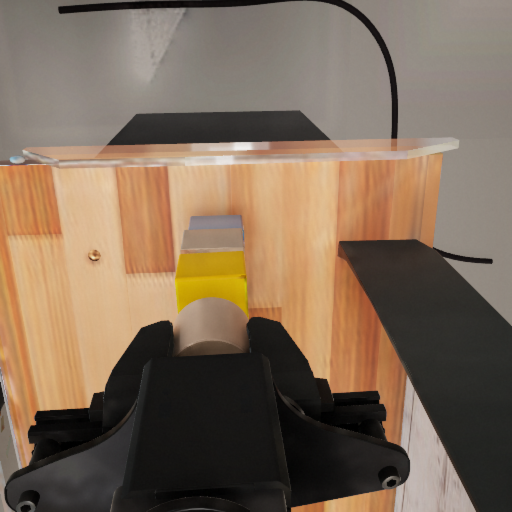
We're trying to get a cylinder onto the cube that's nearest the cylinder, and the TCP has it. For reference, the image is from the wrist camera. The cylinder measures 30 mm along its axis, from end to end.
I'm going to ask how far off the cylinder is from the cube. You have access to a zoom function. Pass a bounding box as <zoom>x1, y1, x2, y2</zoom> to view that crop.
<zoom>120, 240, 300, 420</zoom>
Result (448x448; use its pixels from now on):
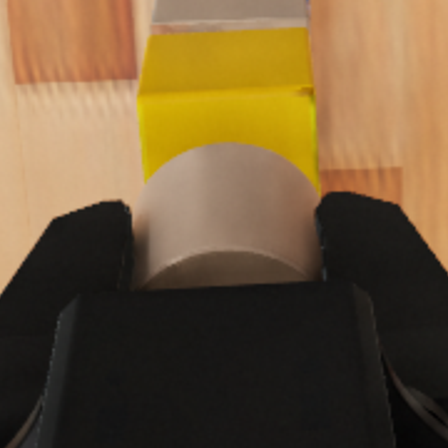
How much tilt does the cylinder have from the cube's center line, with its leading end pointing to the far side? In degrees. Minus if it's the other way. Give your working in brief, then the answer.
Leading end at [228, 227]
10 mm back along its center line: [228, 262]
If it were straight, that would be at [228, 261]
The difference has a component of 1.0 px to the far side
At about 6.07 px/mm, that's 1.0 / 6.07 = 0.2 mm
Its rear end leans asin(0.2 / 10) = 1° that way, so its leading end points to the near side
=> -1
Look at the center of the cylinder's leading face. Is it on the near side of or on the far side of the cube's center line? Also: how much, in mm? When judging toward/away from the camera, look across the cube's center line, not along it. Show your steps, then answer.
Leading end at [228, 227], cube at [231, 170]
Gap along the axis ≈ 25.0 mm
Pushed straight on, it lands at [229, 153]
Its miss has a component of 17.3 px to the near side
Scale that way ≈ 5.38 px/mm
Offset = 17.3 / 5.38 = 3.2 mm
=> Near side, 3.2 mm
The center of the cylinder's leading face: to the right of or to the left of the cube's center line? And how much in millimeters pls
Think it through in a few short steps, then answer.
Leading end at [228, 227], cube at [231, 170]
Gap along the axis ≈ 25.0 mm
Pushed straight on, it lands at [229, 153]
Its miss has a component of 1.8 px left
Scale that way ≈ 6.01 px/mm
Offset = 1.8 / 6.01 = 0.3 mm
=> Left, 0.3 mm
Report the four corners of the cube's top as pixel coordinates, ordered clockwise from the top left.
[134, 97], [316, 87], [323, 239], [148, 250]
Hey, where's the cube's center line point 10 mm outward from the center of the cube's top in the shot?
[230, 198]
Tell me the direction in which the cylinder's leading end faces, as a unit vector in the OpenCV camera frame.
[-0.07, -0.38, 0.92]
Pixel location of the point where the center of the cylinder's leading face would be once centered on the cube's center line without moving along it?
[230, 246]
